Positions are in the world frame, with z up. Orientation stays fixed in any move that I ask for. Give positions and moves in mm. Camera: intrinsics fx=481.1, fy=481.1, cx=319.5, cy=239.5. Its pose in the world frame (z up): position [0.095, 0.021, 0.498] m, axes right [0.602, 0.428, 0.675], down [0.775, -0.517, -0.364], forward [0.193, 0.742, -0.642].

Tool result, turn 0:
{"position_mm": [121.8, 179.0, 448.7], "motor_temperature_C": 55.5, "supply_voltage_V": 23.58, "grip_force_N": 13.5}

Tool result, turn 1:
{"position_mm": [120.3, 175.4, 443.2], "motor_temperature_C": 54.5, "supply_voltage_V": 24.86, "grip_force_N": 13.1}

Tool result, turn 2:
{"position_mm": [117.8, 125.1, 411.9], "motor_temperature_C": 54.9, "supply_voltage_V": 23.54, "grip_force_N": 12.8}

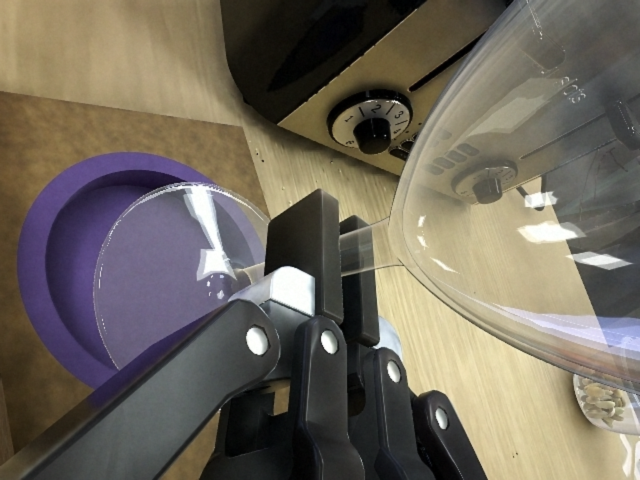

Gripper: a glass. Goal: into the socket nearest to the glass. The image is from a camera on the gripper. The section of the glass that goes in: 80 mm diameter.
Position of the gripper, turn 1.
[120.3, 175.4, 443.2]
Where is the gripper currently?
[117.8, 125.1, 411.9]
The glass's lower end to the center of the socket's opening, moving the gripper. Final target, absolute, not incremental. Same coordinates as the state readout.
[103.1, 131.0, 392.0]
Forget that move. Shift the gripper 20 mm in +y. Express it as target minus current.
[0.0, 20.0, 0.0]
